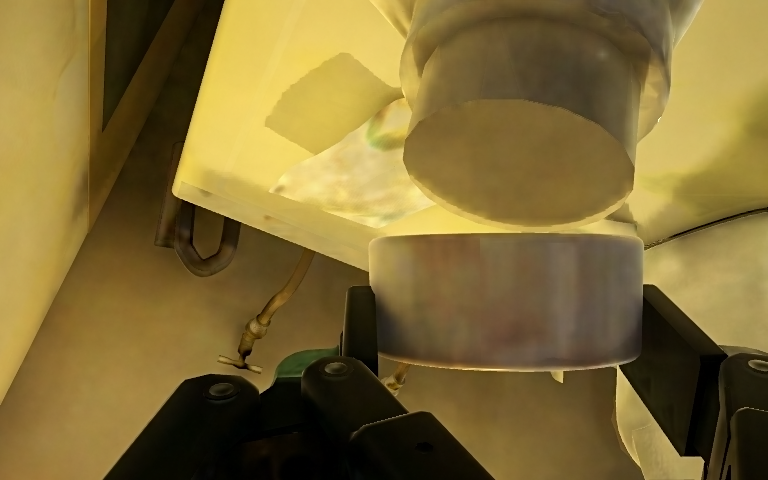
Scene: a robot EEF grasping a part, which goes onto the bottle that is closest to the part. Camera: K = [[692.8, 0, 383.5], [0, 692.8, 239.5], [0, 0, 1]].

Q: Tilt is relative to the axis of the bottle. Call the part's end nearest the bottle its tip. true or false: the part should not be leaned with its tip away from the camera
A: false

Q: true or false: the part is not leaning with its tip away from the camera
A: true

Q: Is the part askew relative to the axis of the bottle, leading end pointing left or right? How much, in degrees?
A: Left, 10°

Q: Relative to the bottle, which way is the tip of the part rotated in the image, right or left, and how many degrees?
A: Left, 10 degrees
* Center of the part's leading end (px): (501, 237)
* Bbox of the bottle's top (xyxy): [403, 99, 634, 232]
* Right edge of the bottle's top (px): (632, 193)
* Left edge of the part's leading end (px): (371, 238)
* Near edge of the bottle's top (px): (526, 100)
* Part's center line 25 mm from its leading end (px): (502, 345)
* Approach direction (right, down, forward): [0.23, -0.87, 0.45]
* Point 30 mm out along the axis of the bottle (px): (494, 285)
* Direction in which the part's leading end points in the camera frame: [0.00, -1.00, 0.03]
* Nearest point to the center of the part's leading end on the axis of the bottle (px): (502, 236)
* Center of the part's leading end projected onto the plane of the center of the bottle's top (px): (512, 175)
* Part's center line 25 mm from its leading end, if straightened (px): (484, 337)
